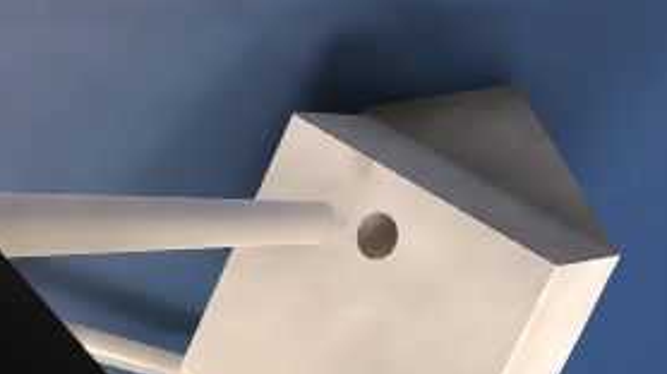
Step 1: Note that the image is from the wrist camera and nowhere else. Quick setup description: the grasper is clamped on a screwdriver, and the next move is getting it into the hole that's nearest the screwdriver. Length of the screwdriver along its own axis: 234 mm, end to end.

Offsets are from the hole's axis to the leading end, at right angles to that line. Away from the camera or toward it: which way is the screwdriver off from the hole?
away

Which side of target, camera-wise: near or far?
Far.

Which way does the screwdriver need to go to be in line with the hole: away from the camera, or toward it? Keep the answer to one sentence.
It needs to go toward the camera.

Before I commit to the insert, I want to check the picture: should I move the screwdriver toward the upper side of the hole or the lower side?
Move it toward the lower side in the picture.

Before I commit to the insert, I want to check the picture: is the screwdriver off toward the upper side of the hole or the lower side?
It's off toward the upper side in the picture.

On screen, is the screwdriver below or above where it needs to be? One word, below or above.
above

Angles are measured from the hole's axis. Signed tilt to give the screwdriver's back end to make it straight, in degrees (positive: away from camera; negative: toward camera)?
+6.4°

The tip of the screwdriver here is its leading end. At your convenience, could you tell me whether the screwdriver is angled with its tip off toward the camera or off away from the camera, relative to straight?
Away

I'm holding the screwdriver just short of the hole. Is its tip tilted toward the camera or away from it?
Away from the camera.

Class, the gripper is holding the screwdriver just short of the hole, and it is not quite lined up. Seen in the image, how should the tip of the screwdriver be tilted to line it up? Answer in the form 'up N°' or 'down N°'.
up 1.7°

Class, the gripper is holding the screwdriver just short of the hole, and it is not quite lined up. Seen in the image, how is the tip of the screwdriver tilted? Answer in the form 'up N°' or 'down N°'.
down 1.7°

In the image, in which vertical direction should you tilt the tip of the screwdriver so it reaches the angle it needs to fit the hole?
Up
